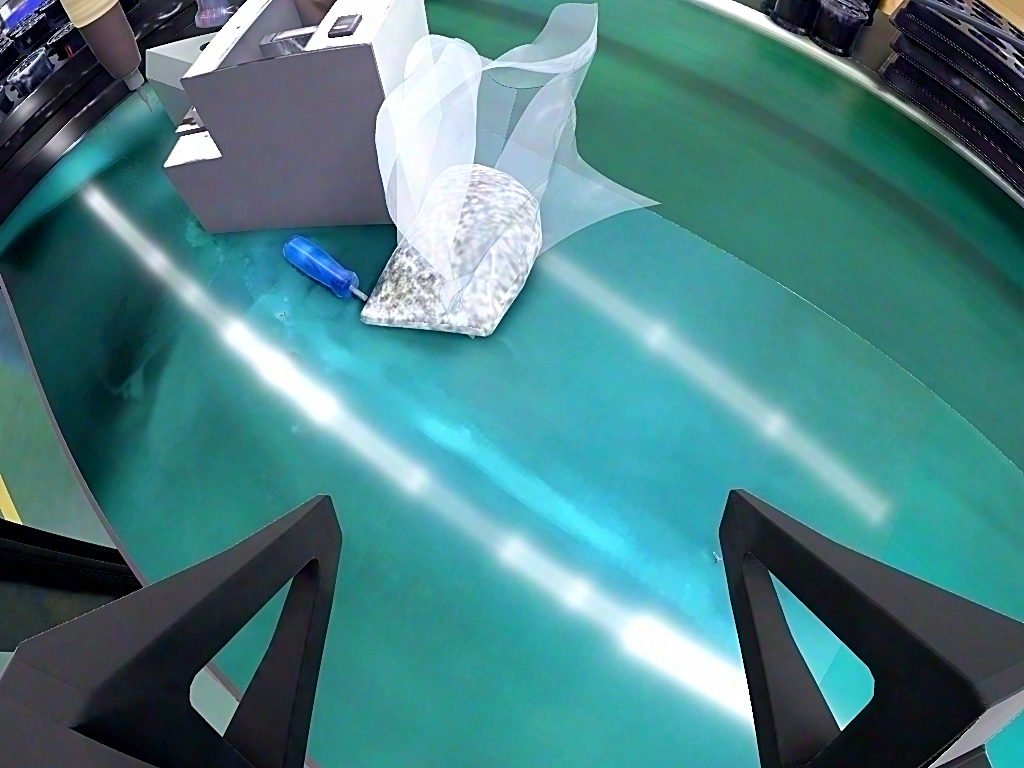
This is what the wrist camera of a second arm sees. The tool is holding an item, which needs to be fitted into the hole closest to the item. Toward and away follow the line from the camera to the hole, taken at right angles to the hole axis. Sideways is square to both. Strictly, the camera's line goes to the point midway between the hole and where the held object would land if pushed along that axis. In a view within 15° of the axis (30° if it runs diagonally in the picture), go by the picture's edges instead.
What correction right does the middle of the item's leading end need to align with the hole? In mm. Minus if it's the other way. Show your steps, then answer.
Leading end at (229, 19), hole at (231, 45)
Gap along the axis ≈ 33.0 mm
Pushed straight in, it lands at (226, 48)
Its miss has a component of 4.5 px left
Scale that way ≈ 0.91 px/mm
Offset = 4.5 / 0.91 = 4.9 mm
Answer: 4.9
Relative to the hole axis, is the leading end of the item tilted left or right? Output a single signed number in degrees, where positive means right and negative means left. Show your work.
Leading end at (229, 19)
20 mm back along its center line: (227, 1)
If it were straight, that would be at (231, 1)
The difference has a component of 3.1 px left
At about 0.95 px/mm, that's 3.1 / 0.95 = 3.3 mm
Its tail end leans asin(3.3 / 20) = 9° that way, so its leading end points right
Answer: 9
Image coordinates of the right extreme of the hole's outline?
(263, 44)
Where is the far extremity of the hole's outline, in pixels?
(232, 38)
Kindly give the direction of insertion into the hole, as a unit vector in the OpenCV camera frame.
[-0.29, 0.64, 0.71]
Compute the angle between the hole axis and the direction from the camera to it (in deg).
76
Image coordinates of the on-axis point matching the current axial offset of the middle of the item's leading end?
(234, 17)
